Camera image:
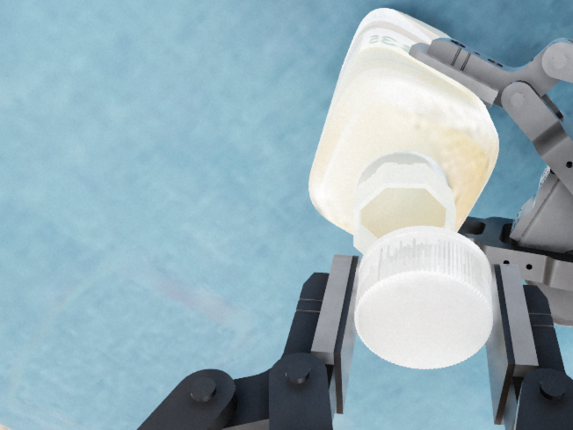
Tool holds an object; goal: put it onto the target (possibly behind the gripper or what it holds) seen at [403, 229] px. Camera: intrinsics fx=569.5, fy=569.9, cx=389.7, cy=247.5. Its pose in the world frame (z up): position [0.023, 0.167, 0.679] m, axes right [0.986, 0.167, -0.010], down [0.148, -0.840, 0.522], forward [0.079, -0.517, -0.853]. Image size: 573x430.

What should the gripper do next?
Swing the object's rear end 4° right and 7° towards the camera, pivoting on its leading end. Move the object 5.2 mm left and 9.2 mm towards the camera. Then push it straight on.

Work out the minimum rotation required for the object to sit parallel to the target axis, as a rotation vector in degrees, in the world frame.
[-7, 2, 0]

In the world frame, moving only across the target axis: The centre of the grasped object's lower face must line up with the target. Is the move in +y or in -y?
+y

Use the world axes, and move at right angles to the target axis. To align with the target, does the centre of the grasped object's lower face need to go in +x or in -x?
-x

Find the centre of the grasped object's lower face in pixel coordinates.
[424, 278]

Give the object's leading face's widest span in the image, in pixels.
133 px

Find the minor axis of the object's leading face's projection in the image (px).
100 px

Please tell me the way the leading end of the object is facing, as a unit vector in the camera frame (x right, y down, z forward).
[0.07, -0.62, 0.78]

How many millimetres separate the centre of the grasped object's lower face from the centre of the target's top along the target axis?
12.0 mm

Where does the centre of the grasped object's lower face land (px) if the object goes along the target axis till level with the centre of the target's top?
[422, 255]

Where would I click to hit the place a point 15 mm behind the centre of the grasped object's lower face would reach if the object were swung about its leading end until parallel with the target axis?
[426, 312]
